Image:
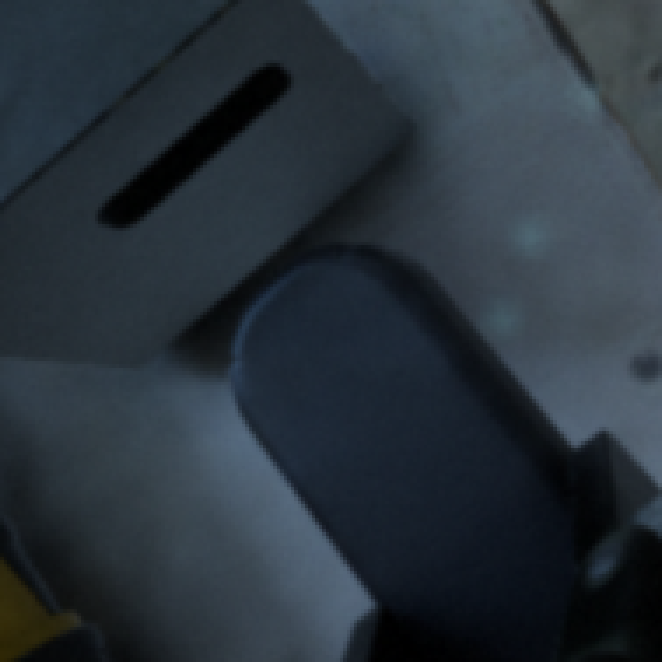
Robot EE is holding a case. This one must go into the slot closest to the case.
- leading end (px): [280, 276]
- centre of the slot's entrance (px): [195, 148]
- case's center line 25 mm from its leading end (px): [374, 400]
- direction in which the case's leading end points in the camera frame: [-0.61, -0.74, 0.26]
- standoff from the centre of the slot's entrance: 25.0 mm
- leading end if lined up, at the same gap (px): [285, 263]
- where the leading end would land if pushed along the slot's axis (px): [191, 163]
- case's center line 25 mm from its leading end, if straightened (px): [375, 399]
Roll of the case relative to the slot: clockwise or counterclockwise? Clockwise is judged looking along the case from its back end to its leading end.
counterclockwise
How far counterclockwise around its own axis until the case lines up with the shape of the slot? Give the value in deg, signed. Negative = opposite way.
-14
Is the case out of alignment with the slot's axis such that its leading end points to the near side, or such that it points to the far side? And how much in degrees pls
1 degree to the near side
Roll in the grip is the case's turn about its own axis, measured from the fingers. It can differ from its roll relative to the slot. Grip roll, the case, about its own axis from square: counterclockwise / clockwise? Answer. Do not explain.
counterclockwise
